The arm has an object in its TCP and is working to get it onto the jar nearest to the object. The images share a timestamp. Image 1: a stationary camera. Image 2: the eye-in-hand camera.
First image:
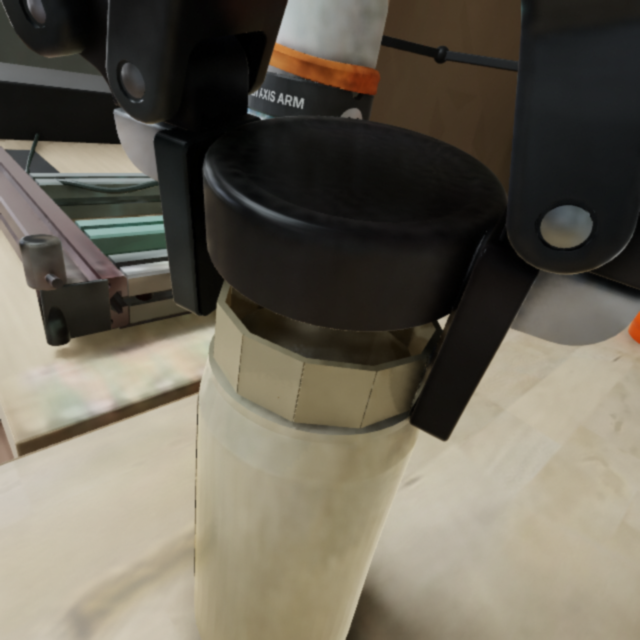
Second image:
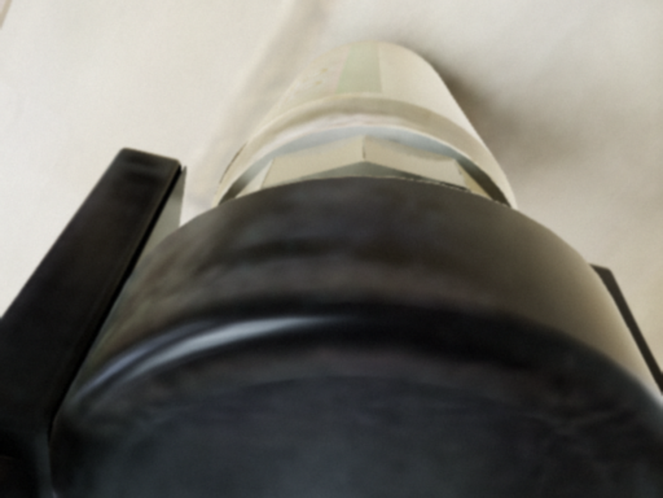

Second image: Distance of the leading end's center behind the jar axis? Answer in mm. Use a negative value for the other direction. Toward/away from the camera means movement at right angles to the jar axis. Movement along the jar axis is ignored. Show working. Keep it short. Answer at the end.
The second image: leading end at [359, 385], jar at [360, 338]
The first image: leading end at [343, 244], jar at [331, 302]
Let g be the gap along the axis, d the offset away from the second image's camera, and s the offset to the right in the second image
s ≈ -0.1 mm
In the second image it looks 4.6 mm out along the axis: 0.56 g + 0.83 d = 4.6
In the first image it looks 11.0 mm out along the axis: 0.89 g - 0.45 d - 0.04 s = 11.0
Solving: g = 11.3 mm, d = -2.1 mm
Final answer: -2.1
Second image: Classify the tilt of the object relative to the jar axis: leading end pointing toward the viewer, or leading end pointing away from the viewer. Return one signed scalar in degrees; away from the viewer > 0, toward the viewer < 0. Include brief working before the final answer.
If it were straight, the object would be seen about 39° from end-on
It's seen about 50° from end-on
Its tail end leans 50 - 39 = 11° away from the viewer, so its leading end points toward the viewer
Final answer: -11
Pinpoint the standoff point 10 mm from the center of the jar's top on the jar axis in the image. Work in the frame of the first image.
[341, 254]
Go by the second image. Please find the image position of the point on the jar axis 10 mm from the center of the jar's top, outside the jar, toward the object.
[360, 393]
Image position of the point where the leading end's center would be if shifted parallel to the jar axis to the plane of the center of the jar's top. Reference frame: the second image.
[359, 323]
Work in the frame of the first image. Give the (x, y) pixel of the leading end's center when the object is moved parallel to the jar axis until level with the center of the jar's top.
[332, 298]
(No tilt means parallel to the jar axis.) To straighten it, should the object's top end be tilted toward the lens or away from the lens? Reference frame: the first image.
Away from the lens, 11 degrees.
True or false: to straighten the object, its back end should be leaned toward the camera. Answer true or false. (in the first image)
false
